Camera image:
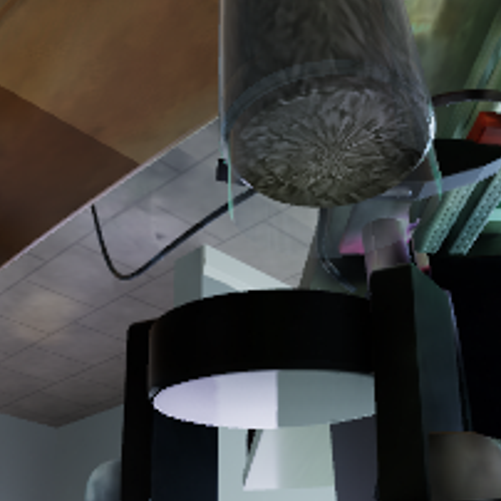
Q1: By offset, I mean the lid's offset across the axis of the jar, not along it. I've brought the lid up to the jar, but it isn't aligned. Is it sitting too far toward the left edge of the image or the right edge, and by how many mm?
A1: The left edge, 13.0 mm

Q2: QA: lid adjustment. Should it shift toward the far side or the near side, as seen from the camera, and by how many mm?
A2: Near side, 6.4 mm

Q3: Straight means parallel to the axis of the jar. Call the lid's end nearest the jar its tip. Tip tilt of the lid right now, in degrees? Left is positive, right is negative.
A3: -2°

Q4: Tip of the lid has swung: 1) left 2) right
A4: 2

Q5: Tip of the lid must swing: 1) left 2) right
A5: 1

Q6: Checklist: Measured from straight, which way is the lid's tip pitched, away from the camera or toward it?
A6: The tip is pitched 5° toward the camera.
